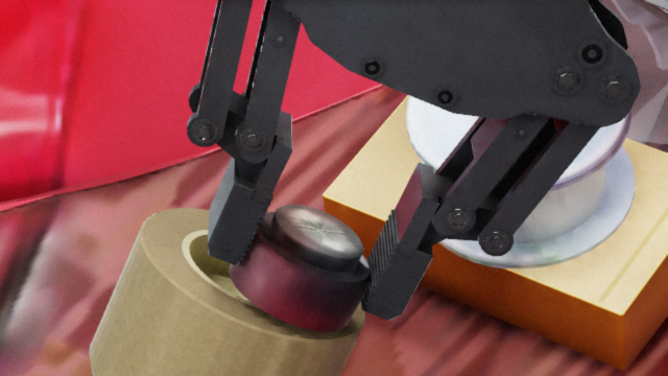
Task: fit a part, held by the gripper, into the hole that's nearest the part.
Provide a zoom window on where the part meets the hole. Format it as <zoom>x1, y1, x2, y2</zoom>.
<zoom>100, 56, 420, 376</zoom>
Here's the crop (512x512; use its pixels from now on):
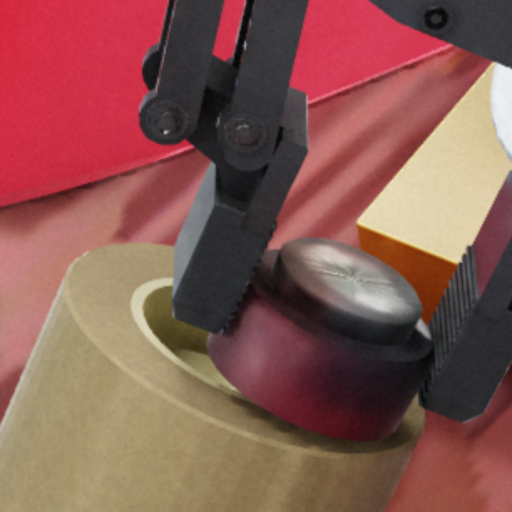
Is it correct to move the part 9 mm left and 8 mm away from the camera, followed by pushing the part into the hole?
Yes. It's already straight, so go ahead.
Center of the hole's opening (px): (247, 345)
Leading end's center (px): (302, 381)
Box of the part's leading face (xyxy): [205, 323, 399, 441]
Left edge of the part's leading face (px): (207, 336)
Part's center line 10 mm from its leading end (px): (332, 320)
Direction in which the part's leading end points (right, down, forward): [-0.41, 0.84, 0.36]
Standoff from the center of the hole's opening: 2 mm
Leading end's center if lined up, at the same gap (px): (252, 333)
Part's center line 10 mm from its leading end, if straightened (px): (330, 320)
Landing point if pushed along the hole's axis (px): (297, 393)
